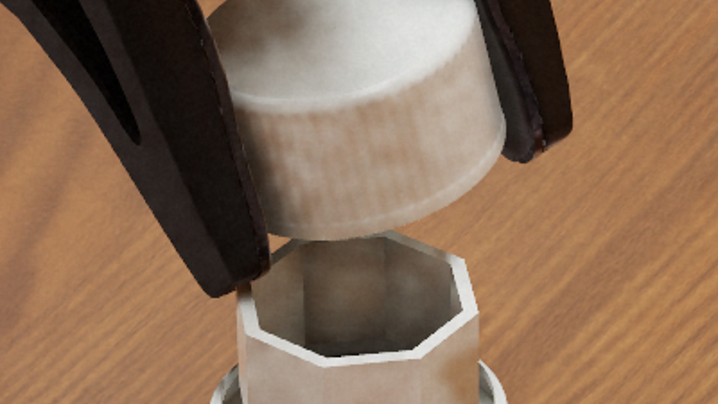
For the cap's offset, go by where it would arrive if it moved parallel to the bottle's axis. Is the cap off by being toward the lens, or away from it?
Away from the lens, 16 mm.
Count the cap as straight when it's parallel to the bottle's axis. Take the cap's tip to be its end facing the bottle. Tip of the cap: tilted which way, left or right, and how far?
11° to the right
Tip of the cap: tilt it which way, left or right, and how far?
11° to the left
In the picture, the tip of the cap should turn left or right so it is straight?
left
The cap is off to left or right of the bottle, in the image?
Right
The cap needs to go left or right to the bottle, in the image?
Left
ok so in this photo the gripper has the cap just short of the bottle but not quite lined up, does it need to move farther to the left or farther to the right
farther to the left
